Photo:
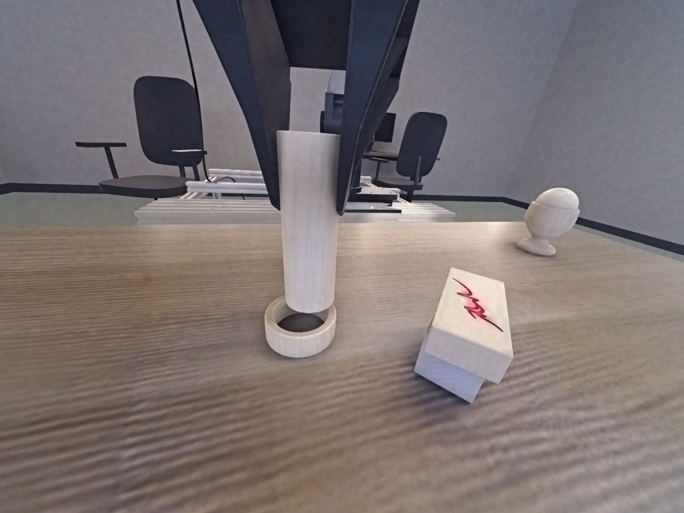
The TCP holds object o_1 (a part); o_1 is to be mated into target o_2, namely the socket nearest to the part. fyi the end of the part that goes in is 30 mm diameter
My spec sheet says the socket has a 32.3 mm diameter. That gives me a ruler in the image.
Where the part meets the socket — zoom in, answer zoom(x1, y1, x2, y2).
zoom(170, 50, 470, 350)
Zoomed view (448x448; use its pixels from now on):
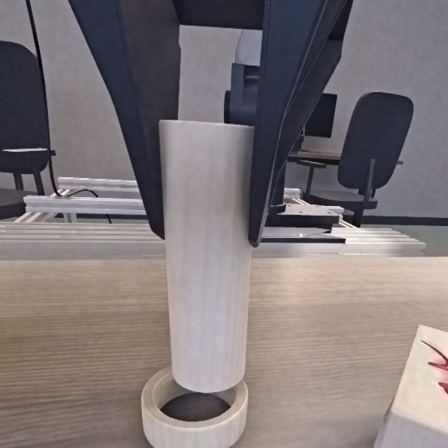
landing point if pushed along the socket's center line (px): x=208, y=377
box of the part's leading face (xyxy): [172, 350, 244, 392]
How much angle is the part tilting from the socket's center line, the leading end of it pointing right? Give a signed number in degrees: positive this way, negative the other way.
1
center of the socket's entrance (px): x=196, y=390
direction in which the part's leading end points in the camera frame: [-0.06, 0.90, 0.43]
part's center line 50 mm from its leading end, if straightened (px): x=211, y=254
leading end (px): x=209, y=369
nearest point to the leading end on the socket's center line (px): x=196, y=381
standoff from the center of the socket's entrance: 4 mm
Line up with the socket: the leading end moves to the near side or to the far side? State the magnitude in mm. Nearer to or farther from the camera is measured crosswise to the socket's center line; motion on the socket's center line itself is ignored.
near side, 8 mm
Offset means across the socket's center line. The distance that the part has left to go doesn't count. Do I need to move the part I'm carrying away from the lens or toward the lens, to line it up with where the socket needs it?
I need to move it toward the lens.
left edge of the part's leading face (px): x=172, y=370
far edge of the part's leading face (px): x=208, y=350
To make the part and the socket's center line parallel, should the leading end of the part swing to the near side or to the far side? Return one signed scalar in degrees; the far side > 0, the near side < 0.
1
